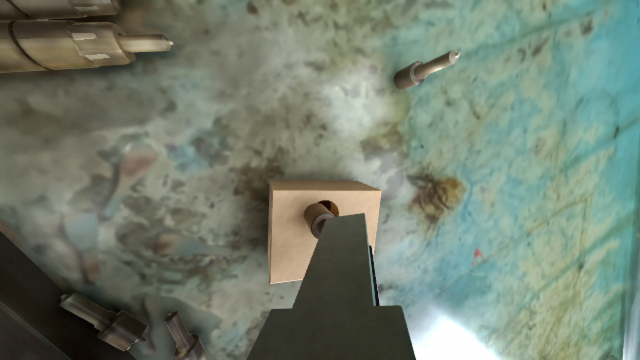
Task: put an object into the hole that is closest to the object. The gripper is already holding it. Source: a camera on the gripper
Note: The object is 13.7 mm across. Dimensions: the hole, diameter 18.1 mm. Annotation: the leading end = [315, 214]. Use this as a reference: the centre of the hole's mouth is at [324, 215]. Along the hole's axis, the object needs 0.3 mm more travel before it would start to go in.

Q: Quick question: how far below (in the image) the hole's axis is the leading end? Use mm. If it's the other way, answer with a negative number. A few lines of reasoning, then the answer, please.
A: Leading end at [315, 214], hole at [324, 215]
Gap along the axis ≈ 0.3 mm
Pushed straight in, it lands at [315, 214]
Its miss has a component of 1.8 px up in the image
Scale that way ≈ 1.67 px/mm
Offset = 1.8 / 1.67 = 1.1 mm
Answer: -1.1
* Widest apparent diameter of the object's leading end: 25 px
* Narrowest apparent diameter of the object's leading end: 22 px
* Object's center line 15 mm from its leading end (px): [323, 225]
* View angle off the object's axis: 26°
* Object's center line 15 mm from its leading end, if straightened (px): [323, 225]
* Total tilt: 1°
